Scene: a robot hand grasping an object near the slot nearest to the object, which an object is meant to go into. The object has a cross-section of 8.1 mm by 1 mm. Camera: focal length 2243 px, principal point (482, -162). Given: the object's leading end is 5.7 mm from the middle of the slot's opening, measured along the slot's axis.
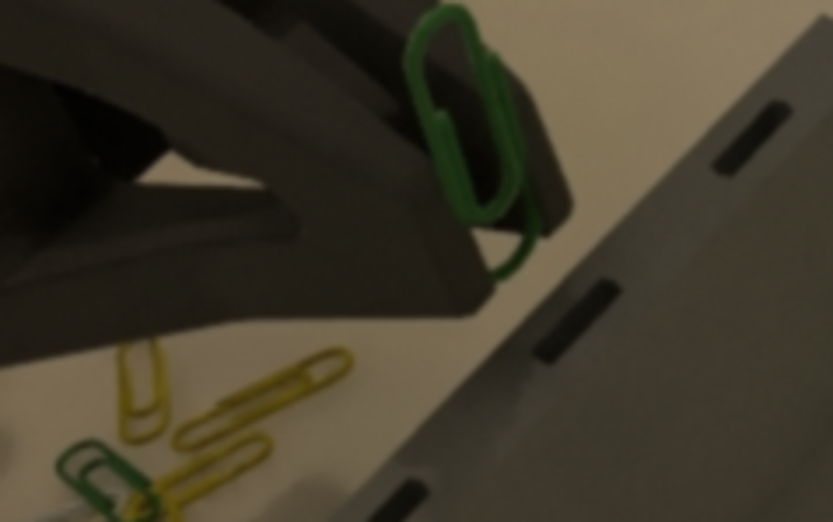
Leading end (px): (515, 269)
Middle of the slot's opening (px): (577, 321)
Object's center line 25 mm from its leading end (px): (448, 50)
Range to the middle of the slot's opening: 18.2 cm
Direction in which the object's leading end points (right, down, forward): [0.20, 0.74, 0.64]
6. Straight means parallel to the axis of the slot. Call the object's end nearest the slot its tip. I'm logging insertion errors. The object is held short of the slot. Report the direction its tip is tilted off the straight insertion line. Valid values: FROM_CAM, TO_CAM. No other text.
TO_CAM
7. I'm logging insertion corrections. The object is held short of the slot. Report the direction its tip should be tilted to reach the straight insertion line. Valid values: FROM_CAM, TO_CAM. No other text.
FROM_CAM
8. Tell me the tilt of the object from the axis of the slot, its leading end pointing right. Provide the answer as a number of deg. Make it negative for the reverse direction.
1
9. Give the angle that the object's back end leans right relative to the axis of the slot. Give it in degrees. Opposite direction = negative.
-1
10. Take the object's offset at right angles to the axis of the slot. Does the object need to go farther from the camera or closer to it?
Closer to the camera, by 2.1 mm.
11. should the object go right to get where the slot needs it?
yes
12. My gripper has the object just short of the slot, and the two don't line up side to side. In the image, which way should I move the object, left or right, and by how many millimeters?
Right, 3.7 mm
